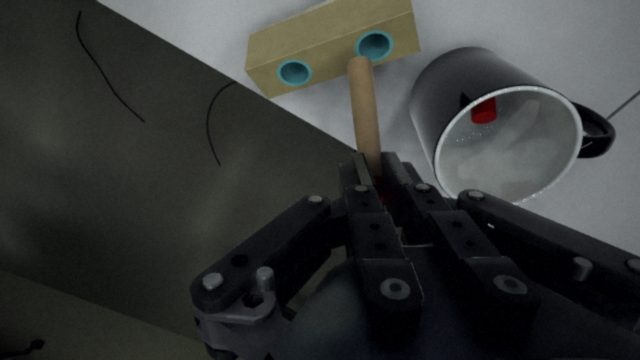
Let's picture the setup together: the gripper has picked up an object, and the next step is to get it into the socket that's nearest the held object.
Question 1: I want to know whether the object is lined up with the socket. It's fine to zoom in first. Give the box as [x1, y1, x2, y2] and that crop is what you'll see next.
[260, 0, 430, 170]
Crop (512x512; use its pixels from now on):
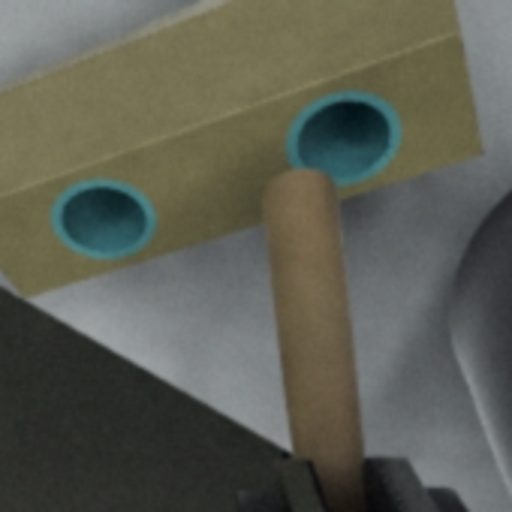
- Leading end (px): (299, 196)
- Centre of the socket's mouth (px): (343, 140)
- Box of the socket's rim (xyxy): [297, 101, 390, 177]
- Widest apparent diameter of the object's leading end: 76 px
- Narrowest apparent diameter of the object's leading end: 51 px
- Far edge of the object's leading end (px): (302, 220)
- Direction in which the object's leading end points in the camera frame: [-0.04, -0.92, 0.38]
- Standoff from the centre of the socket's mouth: 15.5 mm
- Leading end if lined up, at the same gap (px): (350, 195)
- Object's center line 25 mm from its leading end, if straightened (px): (308, 293)
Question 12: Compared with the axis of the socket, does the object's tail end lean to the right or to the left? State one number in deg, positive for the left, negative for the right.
-1
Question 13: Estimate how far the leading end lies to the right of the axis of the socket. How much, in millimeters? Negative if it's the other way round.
-9.7
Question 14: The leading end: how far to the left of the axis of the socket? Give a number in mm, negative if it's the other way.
9.7
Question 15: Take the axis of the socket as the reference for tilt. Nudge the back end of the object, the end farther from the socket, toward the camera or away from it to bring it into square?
Toward the camera
